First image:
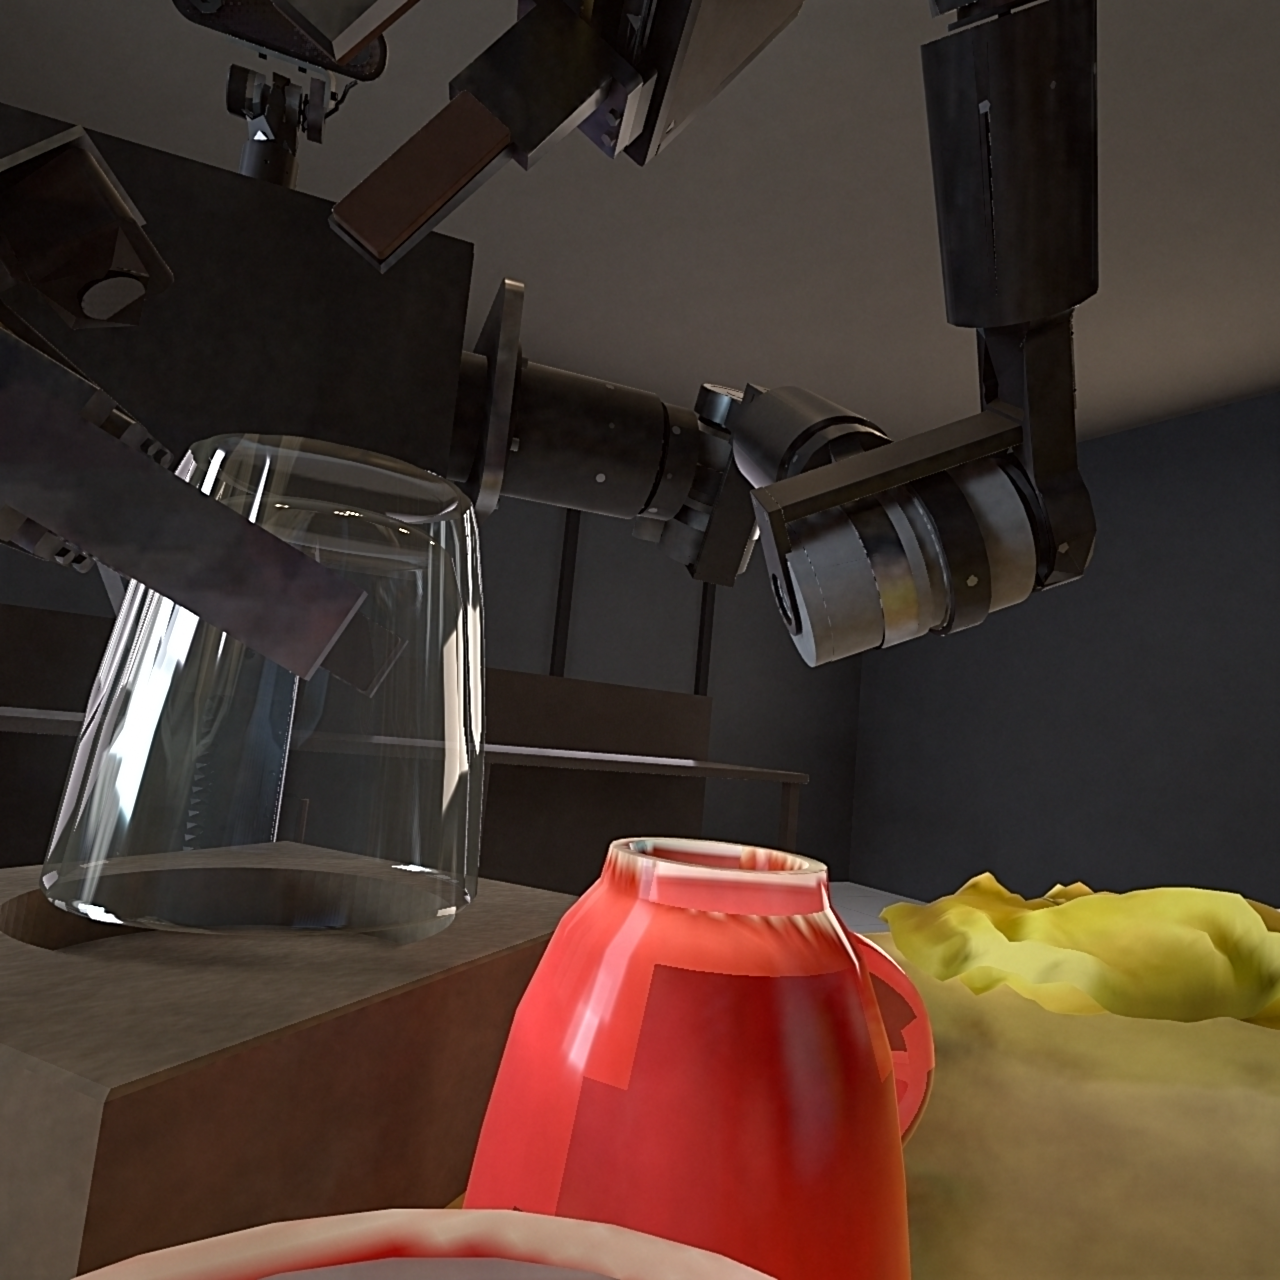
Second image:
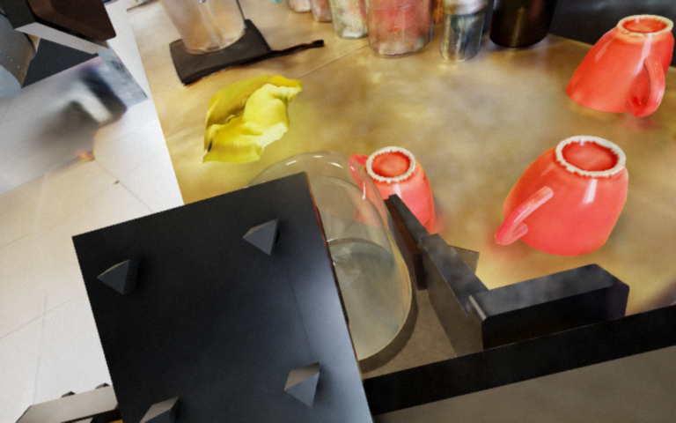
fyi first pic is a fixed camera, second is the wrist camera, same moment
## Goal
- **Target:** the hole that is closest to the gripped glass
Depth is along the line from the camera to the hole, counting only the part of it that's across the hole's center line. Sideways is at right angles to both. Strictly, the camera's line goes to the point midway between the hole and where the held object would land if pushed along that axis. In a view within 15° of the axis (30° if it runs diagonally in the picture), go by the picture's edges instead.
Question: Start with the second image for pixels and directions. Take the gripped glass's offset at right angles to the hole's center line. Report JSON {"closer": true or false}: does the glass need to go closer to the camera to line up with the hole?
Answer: {"closer": true}
